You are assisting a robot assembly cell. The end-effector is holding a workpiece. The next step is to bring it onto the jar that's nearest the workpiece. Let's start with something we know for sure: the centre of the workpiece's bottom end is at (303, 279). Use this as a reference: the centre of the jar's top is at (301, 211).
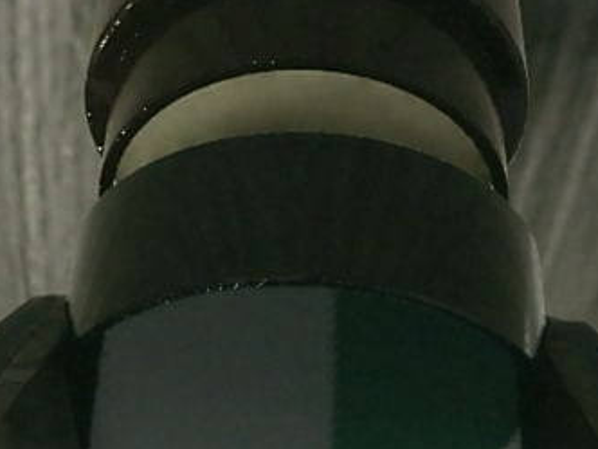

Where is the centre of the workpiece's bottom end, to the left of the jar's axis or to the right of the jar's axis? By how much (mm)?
right, 0.4 mm
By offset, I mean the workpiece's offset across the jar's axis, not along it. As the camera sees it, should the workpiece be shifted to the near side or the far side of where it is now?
the near side
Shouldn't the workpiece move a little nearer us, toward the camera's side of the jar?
Yes
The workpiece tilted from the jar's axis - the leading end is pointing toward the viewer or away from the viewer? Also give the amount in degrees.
toward, 5°
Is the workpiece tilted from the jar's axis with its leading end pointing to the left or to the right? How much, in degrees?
0°
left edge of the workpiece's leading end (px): (74, 272)
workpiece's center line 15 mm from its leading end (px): (299, 415)
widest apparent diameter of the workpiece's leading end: 467 px
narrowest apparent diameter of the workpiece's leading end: 266 px
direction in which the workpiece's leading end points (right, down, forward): [0.07, -0.78, 0.62]
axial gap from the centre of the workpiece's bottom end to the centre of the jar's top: 5.3 mm
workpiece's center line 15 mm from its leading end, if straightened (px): (300, 408)
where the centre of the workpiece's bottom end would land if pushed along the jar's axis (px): (304, 238)
